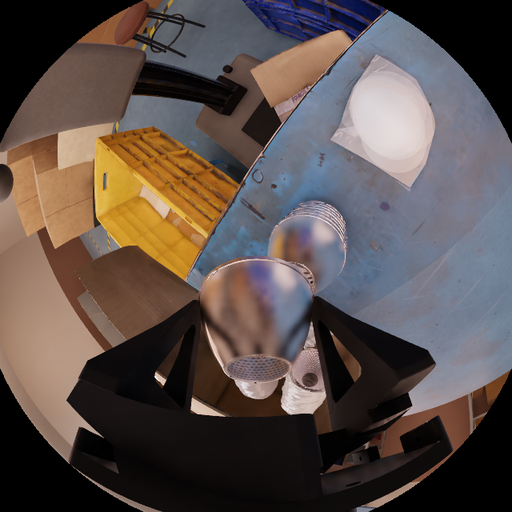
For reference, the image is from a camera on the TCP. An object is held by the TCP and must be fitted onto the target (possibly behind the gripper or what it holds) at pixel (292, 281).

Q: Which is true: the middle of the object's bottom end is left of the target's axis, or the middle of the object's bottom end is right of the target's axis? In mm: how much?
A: Left, 13 mm
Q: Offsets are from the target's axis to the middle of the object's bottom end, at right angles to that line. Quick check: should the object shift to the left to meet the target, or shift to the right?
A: It should shift to the right.
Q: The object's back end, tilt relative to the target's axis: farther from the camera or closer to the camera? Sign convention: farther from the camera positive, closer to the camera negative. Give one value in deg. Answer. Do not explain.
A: -10
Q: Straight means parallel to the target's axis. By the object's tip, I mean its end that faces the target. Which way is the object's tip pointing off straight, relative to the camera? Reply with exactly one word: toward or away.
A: away
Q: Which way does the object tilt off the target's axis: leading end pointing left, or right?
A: Left
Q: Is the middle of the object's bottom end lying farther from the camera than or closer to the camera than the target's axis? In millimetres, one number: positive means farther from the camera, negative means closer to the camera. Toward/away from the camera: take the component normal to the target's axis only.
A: 7
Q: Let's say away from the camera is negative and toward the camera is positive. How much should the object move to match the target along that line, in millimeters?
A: +7 mm
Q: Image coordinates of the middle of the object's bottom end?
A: [256, 305]
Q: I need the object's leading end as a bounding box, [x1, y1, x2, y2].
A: [198, 255, 312, 338]
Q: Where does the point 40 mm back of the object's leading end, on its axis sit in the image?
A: [257, 362]
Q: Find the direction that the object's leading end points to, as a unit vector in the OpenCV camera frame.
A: [-0.02, -0.51, 0.86]
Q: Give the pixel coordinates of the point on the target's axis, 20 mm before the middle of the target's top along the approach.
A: [283, 299]
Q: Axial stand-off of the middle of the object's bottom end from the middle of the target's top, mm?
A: 28 mm
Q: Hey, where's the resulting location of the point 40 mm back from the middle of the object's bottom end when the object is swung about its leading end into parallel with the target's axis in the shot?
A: [221, 355]
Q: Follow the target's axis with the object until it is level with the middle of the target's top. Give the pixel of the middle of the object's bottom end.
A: [272, 279]
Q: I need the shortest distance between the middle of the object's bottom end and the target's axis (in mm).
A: 15 mm
